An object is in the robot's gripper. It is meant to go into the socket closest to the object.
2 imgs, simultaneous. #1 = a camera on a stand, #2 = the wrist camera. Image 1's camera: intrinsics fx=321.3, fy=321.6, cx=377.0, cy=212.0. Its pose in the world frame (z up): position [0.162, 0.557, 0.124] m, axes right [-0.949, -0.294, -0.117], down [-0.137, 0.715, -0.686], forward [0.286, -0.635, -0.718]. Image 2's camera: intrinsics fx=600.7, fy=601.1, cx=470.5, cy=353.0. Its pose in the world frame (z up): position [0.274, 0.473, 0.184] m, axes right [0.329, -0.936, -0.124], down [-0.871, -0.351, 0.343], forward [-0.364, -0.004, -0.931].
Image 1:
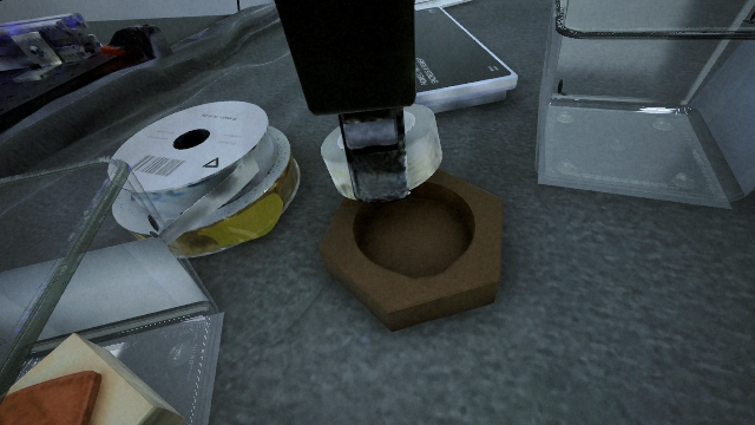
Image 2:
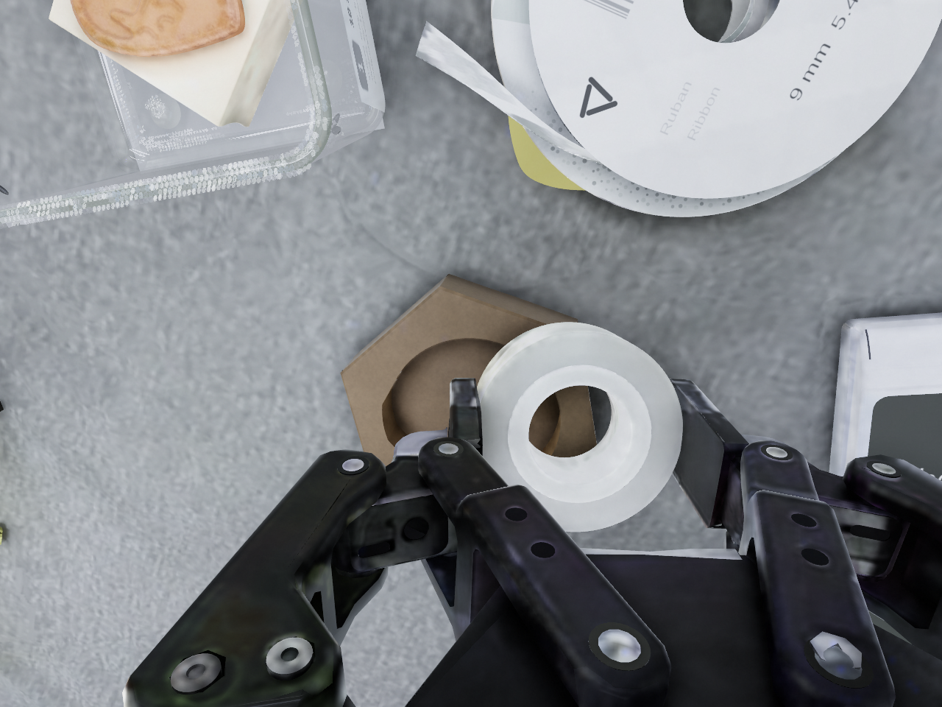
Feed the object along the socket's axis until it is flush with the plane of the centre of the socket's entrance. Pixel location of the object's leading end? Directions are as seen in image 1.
[389, 183]
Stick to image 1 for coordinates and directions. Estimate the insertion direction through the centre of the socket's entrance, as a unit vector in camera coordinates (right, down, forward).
[0.12, 0.69, 0.72]
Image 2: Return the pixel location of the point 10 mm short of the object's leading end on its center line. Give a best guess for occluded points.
[568, 424]
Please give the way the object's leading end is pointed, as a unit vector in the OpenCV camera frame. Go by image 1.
[0.29, 0.76, 0.58]
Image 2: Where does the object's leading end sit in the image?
[561, 414]
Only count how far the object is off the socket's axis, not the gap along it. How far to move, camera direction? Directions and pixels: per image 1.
27.7 mm toward the camera.
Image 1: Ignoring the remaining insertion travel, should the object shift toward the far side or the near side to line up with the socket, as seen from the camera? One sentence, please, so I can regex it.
It should shift toward the near side.
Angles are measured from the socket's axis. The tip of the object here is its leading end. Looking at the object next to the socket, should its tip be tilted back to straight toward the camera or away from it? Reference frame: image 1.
Its tip should be tilted back away from the camera.
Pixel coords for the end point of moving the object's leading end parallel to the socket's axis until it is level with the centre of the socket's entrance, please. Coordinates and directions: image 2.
[561, 399]
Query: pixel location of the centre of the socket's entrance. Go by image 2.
[469, 419]
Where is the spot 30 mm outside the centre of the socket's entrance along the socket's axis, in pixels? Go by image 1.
[409, 170]
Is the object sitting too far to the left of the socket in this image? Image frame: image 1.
Yes
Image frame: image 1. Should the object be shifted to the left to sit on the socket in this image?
No
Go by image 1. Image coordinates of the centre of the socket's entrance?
[412, 223]
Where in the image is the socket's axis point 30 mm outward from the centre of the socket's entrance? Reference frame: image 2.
[455, 469]
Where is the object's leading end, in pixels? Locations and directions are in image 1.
[387, 167]
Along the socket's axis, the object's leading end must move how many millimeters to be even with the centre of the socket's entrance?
10.5 mm
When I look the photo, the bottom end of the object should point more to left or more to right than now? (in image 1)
left
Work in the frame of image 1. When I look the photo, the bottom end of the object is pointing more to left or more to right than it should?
right
